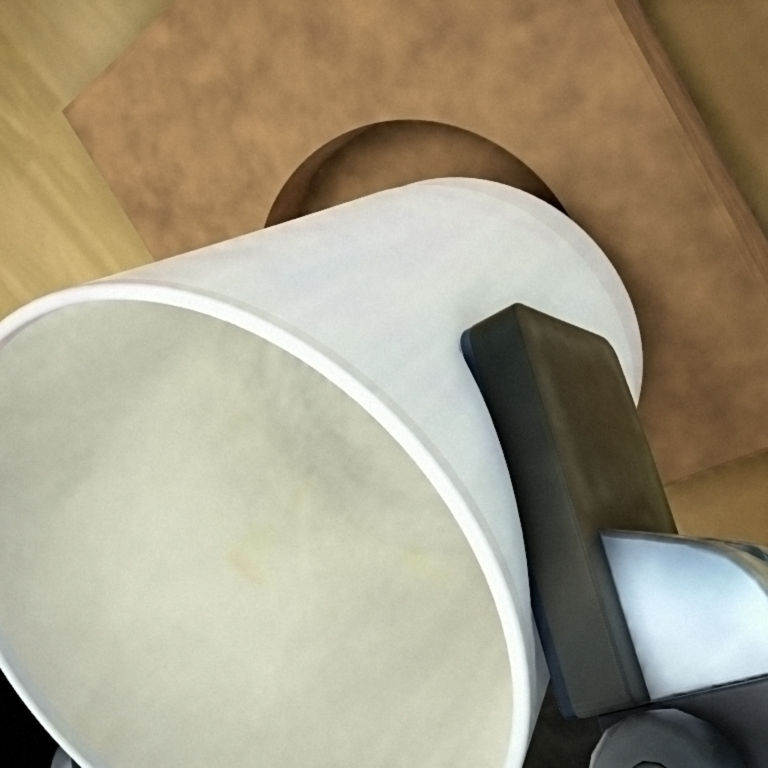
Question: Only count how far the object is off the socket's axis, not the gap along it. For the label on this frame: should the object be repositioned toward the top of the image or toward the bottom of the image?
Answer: Top
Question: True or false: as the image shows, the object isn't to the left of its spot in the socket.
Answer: True
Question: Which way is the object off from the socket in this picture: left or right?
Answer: right
